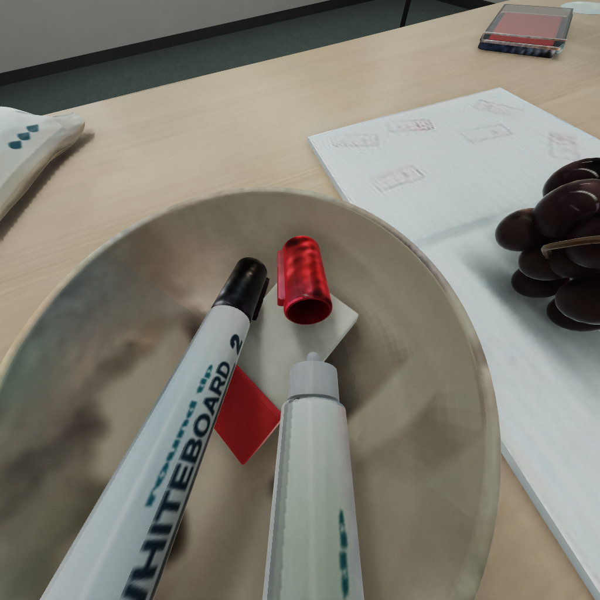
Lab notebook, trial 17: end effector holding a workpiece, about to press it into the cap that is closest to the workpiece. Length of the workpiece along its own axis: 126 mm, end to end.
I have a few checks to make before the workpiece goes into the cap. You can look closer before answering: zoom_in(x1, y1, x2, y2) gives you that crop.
zoom_in(120, 190, 490, 560)
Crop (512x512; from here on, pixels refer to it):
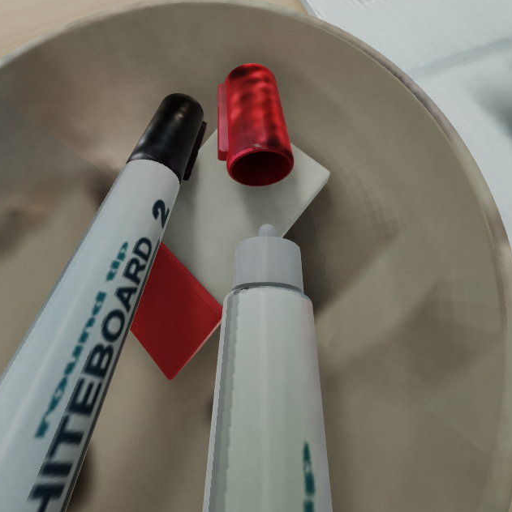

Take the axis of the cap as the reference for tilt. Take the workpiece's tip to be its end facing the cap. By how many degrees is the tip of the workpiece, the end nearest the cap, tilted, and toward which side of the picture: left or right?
6.7° to the right

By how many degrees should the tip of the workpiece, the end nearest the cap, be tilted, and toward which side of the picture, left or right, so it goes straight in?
6.7° to the left

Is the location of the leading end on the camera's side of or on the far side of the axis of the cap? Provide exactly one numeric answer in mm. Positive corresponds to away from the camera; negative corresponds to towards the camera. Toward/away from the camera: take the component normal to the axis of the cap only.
-0.6

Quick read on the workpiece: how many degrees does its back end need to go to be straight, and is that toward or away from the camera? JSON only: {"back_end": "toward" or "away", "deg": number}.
{"back_end": "away", "deg": 4.0}

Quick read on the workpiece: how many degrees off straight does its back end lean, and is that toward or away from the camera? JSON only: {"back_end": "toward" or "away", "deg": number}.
{"back_end": "toward", "deg": 4.0}
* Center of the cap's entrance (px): (260, 169)
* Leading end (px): (267, 224)
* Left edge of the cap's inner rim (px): (231, 173)
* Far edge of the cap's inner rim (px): (262, 185)
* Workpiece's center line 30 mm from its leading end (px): (266, 464)
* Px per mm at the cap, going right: 4.6
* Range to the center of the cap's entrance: 6.1 cm
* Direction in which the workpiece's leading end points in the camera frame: [0.05, -0.73, 0.68]
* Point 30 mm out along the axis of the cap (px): (281, 331)
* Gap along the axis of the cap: 13.1 mm
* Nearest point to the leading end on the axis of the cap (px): (268, 226)
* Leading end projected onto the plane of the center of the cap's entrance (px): (260, 168)
